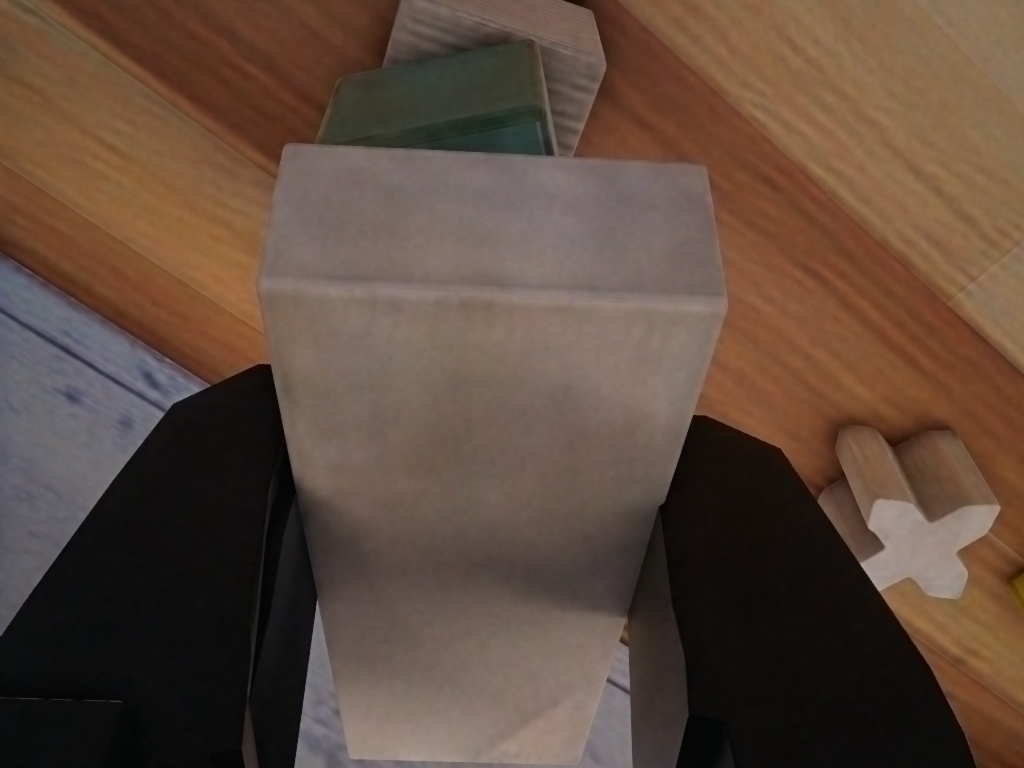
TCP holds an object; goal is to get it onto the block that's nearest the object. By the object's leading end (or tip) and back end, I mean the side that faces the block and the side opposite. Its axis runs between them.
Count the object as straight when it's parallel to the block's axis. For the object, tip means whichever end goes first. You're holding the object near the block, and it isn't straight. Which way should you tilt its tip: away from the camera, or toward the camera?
away
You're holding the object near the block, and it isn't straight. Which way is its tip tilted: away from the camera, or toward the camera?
toward
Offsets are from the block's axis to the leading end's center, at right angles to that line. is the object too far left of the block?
no
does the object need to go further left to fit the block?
yes
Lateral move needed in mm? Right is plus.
-4.2 mm
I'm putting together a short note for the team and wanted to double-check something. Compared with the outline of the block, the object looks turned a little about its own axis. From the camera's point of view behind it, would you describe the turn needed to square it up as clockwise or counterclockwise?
Counterclockwise
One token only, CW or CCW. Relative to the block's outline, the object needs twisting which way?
CCW
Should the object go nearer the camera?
Yes
